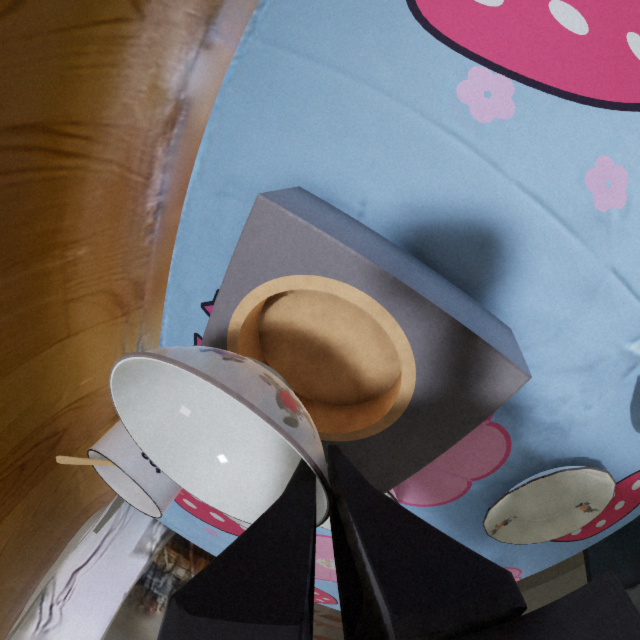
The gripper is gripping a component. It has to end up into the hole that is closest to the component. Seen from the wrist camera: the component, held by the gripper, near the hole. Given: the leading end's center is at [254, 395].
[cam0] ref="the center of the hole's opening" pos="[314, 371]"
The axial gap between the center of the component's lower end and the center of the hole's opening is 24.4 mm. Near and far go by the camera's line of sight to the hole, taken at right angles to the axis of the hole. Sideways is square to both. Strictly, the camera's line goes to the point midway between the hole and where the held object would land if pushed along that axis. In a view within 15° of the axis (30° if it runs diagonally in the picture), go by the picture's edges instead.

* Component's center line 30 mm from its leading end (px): [215, 448]
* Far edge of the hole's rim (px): [281, 417]
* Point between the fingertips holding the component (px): [321, 461]
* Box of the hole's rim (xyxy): [237, 289, 401, 433]
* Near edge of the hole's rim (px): [359, 306]
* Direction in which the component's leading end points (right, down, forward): [0.32, -0.48, 0.81]
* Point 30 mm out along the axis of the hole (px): [289, 414]
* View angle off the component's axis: 53.3°
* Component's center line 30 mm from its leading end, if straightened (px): [216, 445]
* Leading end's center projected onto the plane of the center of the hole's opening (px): [277, 363]
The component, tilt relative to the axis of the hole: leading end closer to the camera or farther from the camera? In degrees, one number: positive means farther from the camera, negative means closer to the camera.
-4.2
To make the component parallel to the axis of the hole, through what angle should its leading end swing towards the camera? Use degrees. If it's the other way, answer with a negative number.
-4.2
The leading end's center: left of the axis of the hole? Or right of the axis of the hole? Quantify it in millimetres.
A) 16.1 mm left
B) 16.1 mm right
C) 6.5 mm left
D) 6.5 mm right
A
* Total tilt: 4.2°
